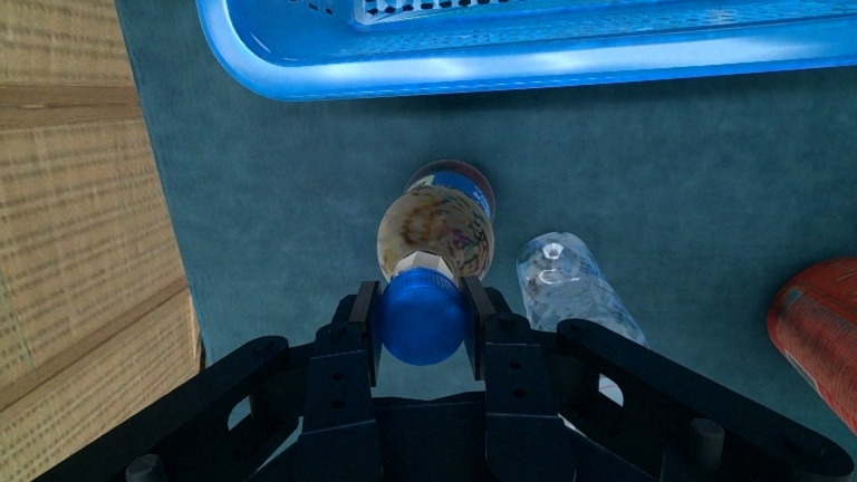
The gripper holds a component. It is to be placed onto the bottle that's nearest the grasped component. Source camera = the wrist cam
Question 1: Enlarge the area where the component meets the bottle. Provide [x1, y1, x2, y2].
[320, 260, 470, 410]
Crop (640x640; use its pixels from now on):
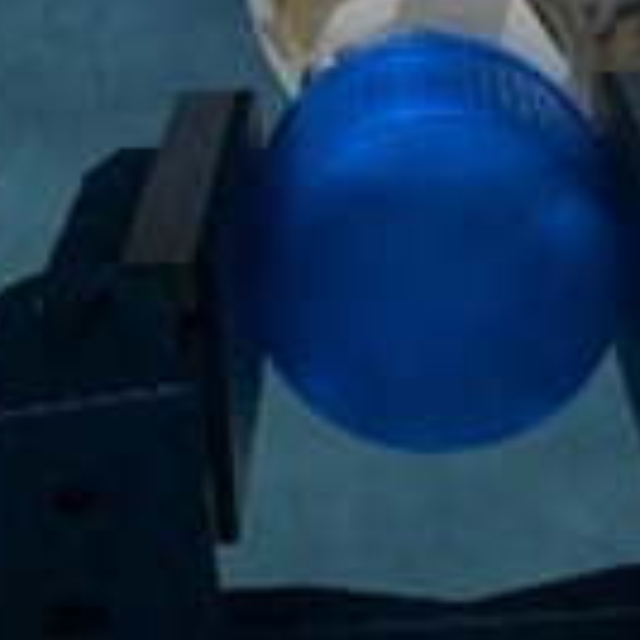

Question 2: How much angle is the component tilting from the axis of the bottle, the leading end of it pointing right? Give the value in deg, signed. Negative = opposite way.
-9

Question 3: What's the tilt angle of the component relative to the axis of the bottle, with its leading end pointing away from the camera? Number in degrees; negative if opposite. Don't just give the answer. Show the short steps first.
Leading end at (431, 199)
10 mm back along its center line: (436, 247)
If it were straight, that would be at (414, 257)
The difference has a component of 15.2 px towards the camera
At about 10.62 px/mm, that's 15.2 / 10.62 = 1.4 mm
Its back end leans asin(1.4 / 10) = 8° that way, so its leading end points away from the camera
Final answer: +8

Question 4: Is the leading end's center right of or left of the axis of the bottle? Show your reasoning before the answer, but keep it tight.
Leading end at (431, 199), bottle at (418, 148)
Gap along the axis ≈ 6.1 mm
Pushed straight on, it lands at (441, 167)
Its miss has a component of 28.4 px right
Scale that way ≈ 11.06 px/mm
Offset = 28.4 / 11.06 = 2.6 mm
Final answer: Right
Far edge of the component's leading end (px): (385, 354)
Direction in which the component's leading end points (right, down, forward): [-0.06, -0.24, 0.97]
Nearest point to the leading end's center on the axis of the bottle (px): (407, 179)
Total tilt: 12°
